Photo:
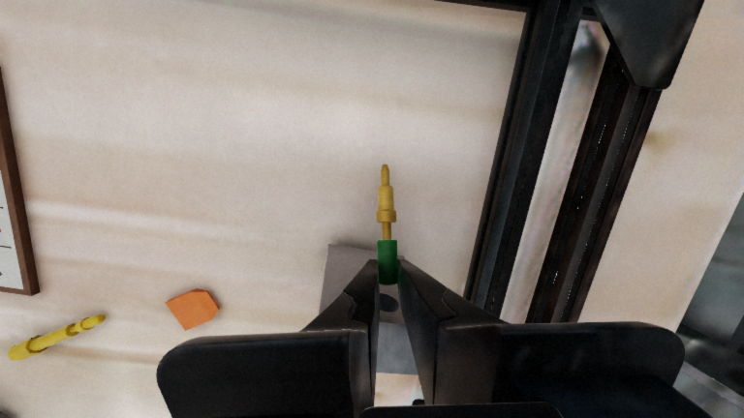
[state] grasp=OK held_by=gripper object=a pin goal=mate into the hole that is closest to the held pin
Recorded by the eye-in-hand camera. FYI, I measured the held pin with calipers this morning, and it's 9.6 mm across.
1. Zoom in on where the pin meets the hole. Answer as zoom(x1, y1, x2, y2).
zoom(320, 210, 460, 350)
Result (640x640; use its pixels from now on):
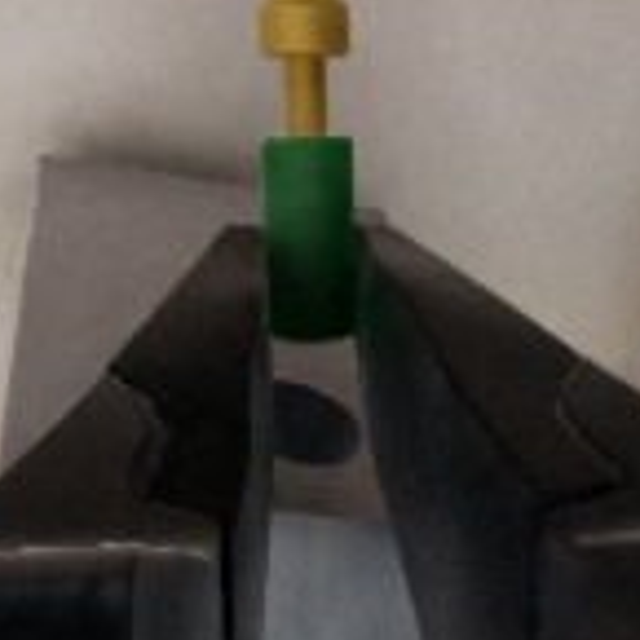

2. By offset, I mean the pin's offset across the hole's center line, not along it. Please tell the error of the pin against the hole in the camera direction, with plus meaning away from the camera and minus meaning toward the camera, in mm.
-2.5 mm

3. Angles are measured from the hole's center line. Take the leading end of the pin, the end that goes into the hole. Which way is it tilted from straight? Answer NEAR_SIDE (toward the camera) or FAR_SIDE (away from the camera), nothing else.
NEAR_SIDE

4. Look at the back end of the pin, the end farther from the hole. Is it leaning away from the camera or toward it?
Away

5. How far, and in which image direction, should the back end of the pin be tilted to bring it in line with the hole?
17.2° to the right

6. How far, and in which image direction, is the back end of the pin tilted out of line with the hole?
17.2° to the left

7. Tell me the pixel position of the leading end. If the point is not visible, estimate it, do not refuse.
[310, 332]

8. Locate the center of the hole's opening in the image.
[298, 420]

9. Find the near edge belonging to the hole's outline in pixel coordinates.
[288, 460]

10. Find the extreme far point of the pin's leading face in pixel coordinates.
[317, 320]

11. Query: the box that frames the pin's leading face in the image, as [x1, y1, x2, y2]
[264, 320, 357, 344]

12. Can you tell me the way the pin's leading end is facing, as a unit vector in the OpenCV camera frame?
[0.02, 1.00, -0.07]

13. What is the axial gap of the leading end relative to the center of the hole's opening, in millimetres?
11.7 mm

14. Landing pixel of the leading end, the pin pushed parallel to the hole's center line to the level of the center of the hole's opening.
[283, 430]
